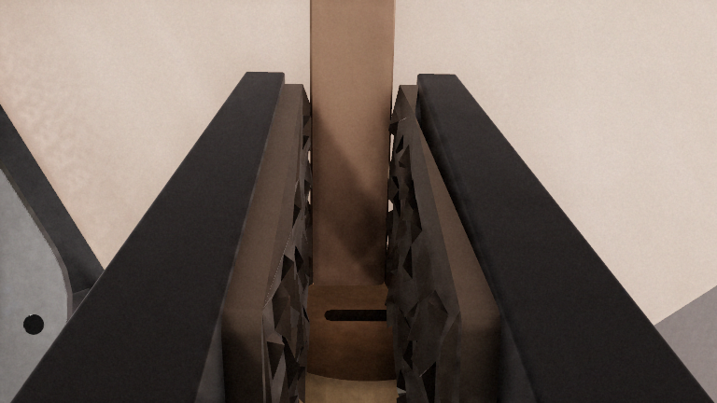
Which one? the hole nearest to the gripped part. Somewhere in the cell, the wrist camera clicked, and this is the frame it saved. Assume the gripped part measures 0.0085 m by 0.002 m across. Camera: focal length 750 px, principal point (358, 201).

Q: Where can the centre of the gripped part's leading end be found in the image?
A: (348, 284)
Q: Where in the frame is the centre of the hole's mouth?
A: (363, 315)
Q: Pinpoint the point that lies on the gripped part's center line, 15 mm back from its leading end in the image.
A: (350, 157)
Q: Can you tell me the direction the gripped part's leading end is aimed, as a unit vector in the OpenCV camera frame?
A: [-0.02, 0.94, 0.35]
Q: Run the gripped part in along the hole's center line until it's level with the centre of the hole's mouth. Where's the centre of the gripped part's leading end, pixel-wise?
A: (347, 324)
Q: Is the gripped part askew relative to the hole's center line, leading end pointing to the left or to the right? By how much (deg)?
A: 0°
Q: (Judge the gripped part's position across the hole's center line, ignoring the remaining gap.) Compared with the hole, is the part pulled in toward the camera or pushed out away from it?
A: Pulled in
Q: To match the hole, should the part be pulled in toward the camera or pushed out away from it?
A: Pushed out
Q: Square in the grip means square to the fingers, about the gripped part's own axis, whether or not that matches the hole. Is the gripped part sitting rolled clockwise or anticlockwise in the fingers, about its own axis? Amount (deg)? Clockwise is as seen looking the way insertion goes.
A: 2° anticlockwise
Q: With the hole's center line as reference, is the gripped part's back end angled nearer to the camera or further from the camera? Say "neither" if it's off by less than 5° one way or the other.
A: neither
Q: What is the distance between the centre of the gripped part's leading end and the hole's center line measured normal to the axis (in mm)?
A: 2.8
